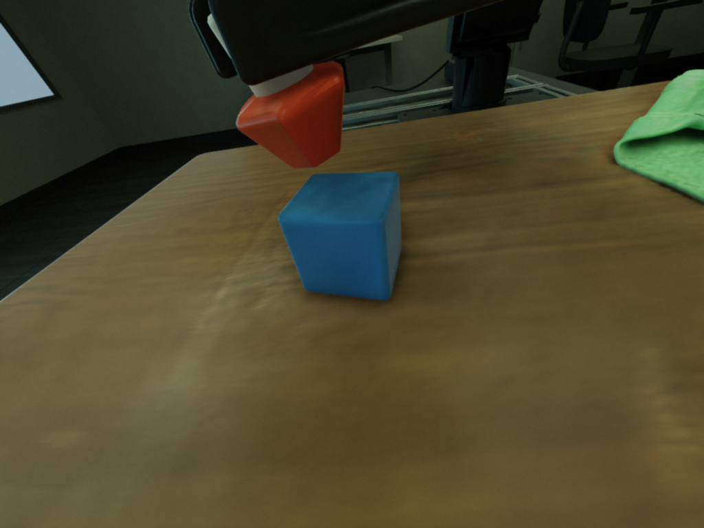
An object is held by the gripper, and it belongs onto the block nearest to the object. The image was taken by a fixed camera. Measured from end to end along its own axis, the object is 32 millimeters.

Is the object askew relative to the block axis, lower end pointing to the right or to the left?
right
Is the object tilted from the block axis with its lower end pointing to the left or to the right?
right
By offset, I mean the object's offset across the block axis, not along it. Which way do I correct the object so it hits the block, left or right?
right
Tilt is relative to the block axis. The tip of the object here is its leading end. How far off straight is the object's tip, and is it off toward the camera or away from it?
5.7°, away from the camera
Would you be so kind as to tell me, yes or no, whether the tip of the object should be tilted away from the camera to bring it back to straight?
No
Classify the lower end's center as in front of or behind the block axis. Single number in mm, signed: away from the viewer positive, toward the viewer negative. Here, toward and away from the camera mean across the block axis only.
1.7
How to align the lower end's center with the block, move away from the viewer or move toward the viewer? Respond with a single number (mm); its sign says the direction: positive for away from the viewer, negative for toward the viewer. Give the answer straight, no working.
-1.7
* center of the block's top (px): (340, 191)
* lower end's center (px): (317, 153)
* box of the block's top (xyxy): [272, 169, 399, 218]
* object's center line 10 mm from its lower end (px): (300, 116)
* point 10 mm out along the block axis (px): (333, 157)
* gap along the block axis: 11.1 mm
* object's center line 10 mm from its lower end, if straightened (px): (307, 112)
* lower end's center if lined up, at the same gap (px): (332, 152)
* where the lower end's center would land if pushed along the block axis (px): (325, 191)
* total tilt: 12.7 degrees
